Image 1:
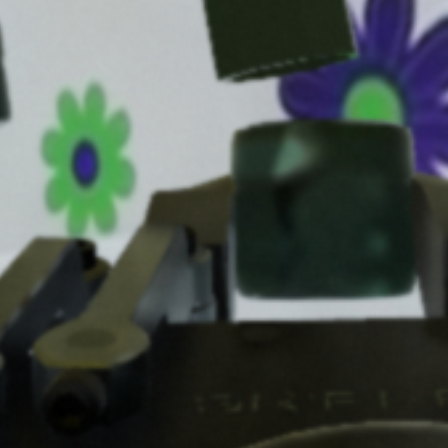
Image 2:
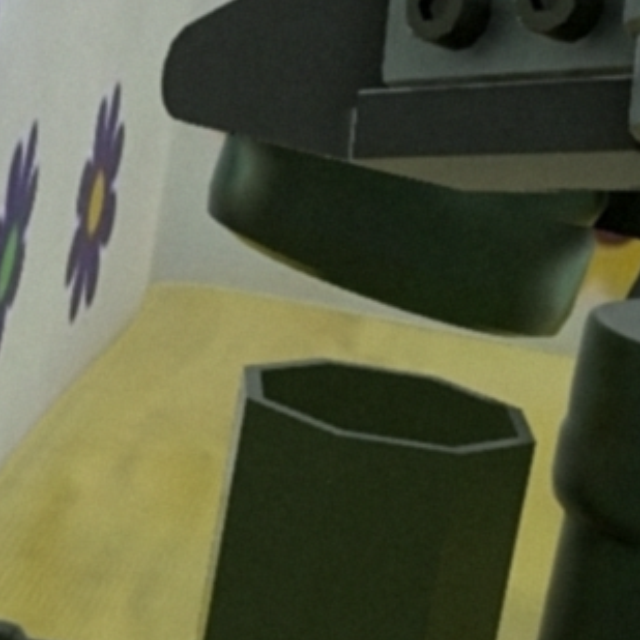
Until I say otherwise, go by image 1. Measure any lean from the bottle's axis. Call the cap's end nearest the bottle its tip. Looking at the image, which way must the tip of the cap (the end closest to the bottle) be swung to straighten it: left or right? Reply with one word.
left
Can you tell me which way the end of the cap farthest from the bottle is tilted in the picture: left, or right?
Left
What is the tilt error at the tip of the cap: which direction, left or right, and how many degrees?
Right, 10°
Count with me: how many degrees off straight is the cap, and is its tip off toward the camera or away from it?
3 degrees, away from the camera.
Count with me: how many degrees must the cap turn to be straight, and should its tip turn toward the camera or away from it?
3 degrees, toward the camera.
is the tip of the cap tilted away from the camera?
yes
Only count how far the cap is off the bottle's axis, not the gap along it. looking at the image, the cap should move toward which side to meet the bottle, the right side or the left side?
the left side
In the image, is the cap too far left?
No
